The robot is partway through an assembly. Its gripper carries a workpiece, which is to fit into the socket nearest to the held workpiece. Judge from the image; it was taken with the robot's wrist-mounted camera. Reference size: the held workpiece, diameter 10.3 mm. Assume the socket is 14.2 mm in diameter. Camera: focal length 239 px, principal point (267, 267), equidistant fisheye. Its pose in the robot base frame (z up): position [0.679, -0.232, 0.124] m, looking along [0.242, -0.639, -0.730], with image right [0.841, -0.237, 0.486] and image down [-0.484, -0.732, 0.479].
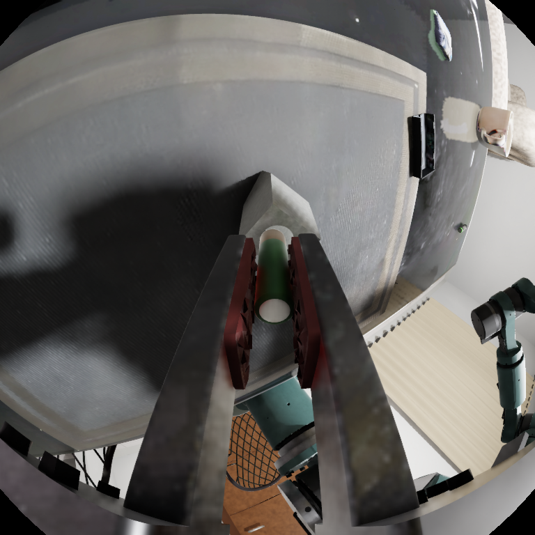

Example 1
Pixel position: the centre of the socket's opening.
(277, 239)

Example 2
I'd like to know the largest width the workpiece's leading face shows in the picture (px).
24

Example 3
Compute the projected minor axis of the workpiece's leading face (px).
22

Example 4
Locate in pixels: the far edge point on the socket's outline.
(278, 252)

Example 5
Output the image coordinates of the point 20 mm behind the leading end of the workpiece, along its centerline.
(273, 263)

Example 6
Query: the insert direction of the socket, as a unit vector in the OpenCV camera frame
[-0.01, -0.66, 0.76]

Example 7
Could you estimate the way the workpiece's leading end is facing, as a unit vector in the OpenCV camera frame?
[0.01, -0.50, 0.86]

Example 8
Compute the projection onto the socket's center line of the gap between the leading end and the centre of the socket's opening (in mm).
5.2

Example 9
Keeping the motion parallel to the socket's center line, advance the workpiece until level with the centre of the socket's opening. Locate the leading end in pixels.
(272, 232)

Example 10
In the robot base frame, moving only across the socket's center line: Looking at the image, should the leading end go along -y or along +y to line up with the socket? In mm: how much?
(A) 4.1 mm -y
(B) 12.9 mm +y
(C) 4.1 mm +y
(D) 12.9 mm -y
A

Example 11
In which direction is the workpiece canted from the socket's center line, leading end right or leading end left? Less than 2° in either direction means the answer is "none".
none

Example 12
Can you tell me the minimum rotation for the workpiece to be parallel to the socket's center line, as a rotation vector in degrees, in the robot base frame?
[9, -2, 5]

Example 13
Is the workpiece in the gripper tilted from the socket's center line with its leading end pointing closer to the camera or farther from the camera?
Farther

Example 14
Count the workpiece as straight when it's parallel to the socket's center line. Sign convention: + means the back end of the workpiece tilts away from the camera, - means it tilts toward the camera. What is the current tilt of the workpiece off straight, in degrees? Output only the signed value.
-11

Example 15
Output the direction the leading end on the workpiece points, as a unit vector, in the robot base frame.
[0.46, -0.19, -0.87]

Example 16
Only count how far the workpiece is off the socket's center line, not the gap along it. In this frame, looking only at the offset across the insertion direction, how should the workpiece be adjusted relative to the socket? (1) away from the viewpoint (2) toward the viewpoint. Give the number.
1

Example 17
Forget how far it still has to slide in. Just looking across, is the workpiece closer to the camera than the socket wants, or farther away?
closer

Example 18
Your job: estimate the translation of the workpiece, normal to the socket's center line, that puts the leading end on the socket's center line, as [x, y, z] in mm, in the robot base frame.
[1.1, -4.1, 0.6]

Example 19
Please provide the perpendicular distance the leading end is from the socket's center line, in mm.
4.3
